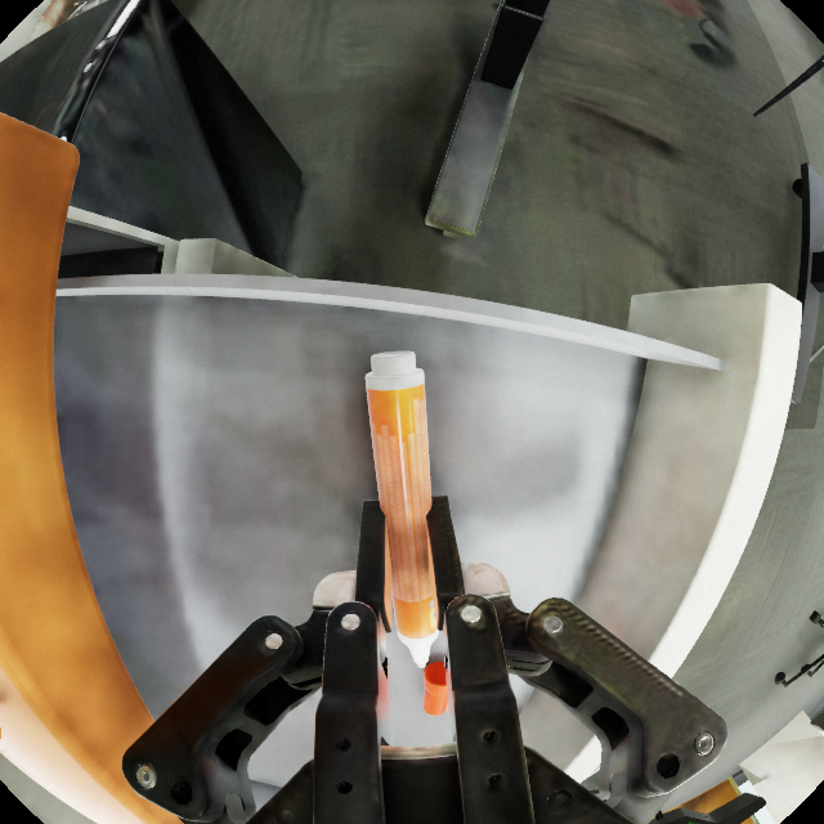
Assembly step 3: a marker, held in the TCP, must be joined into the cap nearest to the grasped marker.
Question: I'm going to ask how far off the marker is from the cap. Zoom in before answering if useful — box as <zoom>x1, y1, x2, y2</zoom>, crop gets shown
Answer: <zoom>360, 620, 490, 750</zoom>
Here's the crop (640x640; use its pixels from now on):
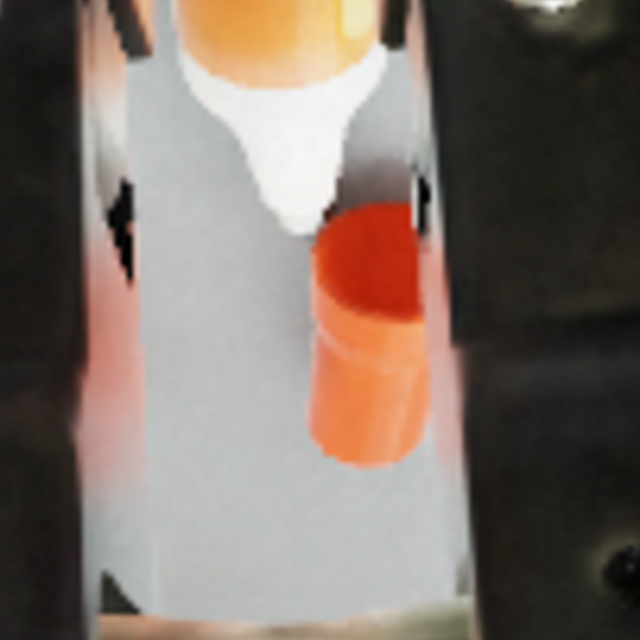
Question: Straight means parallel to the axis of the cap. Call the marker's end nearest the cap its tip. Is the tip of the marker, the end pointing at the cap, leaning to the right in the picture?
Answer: Yes
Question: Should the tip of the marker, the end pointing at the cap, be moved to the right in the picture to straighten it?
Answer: No
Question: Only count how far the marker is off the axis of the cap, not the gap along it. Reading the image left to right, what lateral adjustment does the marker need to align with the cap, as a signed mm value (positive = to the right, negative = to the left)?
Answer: +8.5 mm
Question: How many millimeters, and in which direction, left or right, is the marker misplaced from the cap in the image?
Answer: 8.5 mm, left
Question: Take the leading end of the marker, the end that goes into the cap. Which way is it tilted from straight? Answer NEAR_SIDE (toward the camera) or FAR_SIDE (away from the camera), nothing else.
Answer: FAR_SIDE
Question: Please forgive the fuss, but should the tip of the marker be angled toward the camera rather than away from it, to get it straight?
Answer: Yes
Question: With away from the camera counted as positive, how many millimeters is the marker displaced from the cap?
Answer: 1.8 mm
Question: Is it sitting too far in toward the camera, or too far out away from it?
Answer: Too far out away from it
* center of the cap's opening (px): (395, 260)
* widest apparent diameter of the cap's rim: 149 px
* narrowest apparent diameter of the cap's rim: 107 px
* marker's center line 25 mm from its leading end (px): (283, 44)
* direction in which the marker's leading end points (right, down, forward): [0.07, 0.96, 0.27]
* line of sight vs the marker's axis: 36 degrees
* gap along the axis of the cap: 1.7 mm
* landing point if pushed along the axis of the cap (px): (300, 234)
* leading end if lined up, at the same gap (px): (397, 248)
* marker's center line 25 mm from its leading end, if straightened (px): (324, 28)
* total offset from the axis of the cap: 8.6 mm
